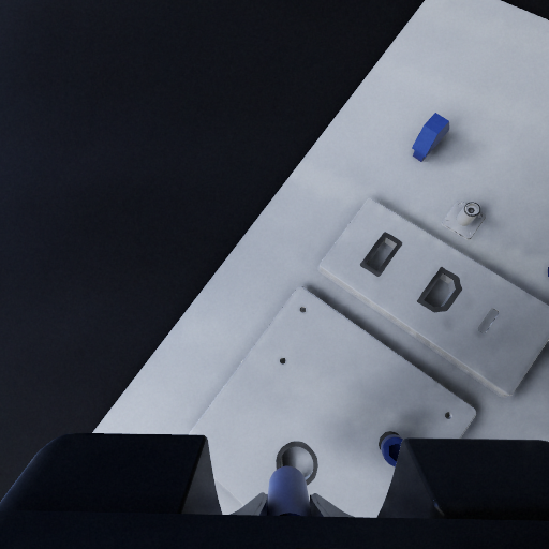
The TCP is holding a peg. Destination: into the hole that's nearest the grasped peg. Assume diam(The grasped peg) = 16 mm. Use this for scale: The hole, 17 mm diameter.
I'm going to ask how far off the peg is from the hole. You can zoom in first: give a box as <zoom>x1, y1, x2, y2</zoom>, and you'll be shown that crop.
<zoom>240, 390, 360, 510</zoom>
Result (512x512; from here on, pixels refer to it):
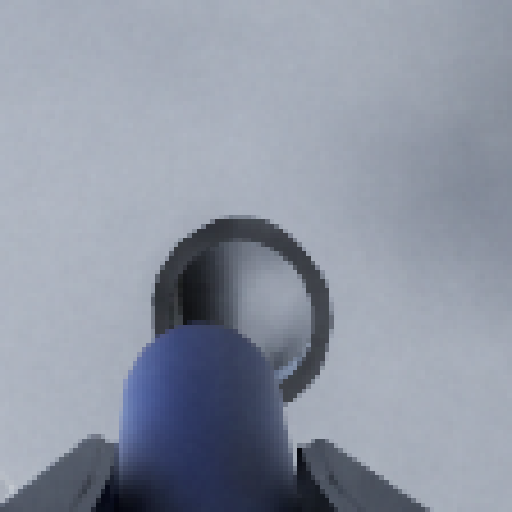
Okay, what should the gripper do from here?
Swing the peg's back end 8 deg left and 4 deg up in the image, pivoting on its leading end. Move the peg 0.6 mm up in the image. Then push it straight in.
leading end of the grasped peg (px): (201, 406)
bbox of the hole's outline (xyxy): [171, 239, 312, 394]
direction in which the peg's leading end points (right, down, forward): [0.02, 0.17, 0.99]
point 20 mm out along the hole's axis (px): (221, 358)
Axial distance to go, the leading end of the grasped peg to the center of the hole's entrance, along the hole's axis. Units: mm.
Unclear when looking along the axis: probably 20 to 43 mm. A side view would help.
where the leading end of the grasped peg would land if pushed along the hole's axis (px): (240, 322)
